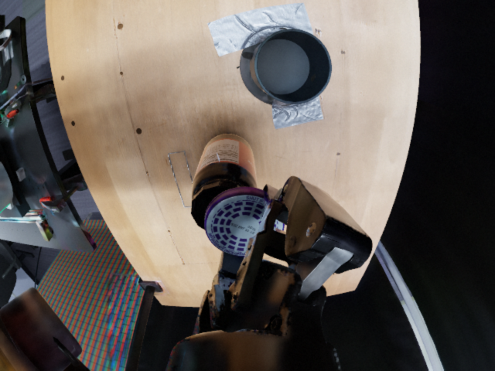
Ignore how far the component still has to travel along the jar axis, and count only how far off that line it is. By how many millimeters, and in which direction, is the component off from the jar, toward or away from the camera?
7 mm toward the camera
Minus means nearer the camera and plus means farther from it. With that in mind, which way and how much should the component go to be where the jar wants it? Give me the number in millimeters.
+7 mm
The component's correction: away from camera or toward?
Away from the camera.
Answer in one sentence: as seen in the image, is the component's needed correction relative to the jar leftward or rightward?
Its needed correction is leftward.
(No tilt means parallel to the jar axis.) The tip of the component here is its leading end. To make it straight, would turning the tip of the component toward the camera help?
Yes
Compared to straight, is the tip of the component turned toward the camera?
No
